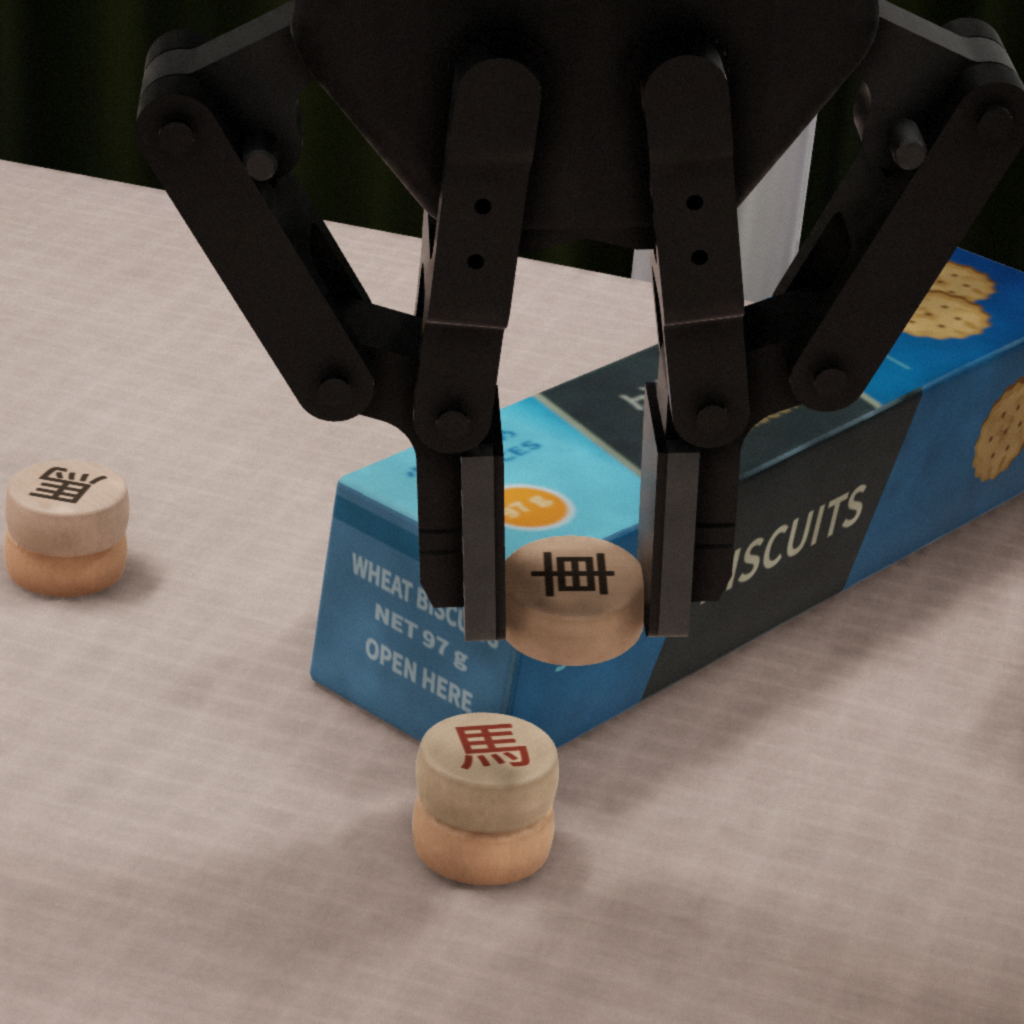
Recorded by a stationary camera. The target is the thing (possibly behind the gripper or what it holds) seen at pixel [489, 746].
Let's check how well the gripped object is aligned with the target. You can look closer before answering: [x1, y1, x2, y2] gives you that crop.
[270, 500, 770, 1000]
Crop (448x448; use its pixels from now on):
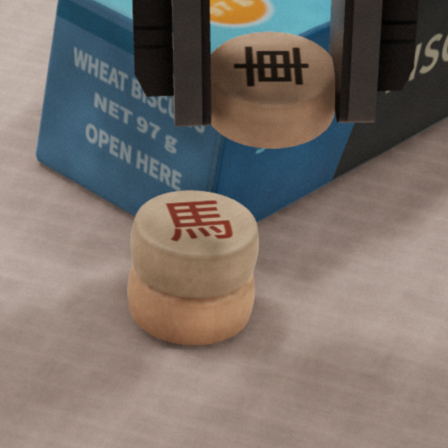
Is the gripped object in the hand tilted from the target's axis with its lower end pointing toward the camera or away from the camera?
away
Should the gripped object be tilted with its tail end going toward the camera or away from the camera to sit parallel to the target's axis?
away
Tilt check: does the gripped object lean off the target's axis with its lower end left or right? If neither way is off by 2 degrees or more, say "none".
right
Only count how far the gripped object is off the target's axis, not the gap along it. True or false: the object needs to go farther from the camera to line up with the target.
True
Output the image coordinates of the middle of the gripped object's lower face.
(269, 112)
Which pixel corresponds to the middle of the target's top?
(196, 220)
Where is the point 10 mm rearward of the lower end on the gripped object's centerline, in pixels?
(270, 68)
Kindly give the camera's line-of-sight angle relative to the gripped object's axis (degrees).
54 degrees
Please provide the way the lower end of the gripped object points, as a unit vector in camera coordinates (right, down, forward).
[-0.01, 0.83, 0.55]
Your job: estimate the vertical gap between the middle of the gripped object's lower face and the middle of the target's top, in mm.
31.0 mm
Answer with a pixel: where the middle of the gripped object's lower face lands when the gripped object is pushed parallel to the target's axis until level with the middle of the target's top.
(256, 251)
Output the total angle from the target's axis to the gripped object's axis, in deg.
7 degrees
